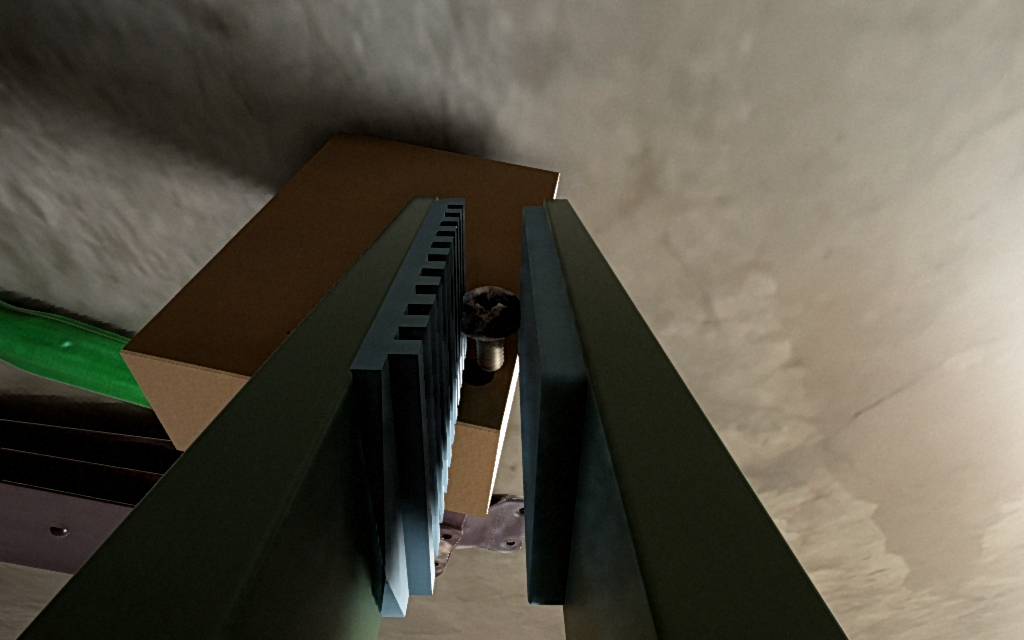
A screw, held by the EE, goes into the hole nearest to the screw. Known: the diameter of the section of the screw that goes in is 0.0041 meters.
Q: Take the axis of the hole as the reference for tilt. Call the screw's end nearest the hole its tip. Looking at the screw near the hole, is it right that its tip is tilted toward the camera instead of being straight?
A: No

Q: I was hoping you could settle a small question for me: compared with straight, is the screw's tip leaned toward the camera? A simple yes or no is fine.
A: No

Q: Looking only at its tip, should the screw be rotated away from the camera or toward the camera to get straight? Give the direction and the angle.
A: Toward the camera, 2°

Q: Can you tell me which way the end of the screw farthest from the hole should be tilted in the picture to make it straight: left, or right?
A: Right

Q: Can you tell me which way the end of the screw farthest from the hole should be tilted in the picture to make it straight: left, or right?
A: Right

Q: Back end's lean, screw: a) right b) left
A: b

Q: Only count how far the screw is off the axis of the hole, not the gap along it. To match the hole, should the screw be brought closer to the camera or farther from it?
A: Closer

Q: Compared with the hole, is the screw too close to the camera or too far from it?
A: Too far

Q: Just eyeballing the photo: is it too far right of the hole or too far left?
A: It's too far right.
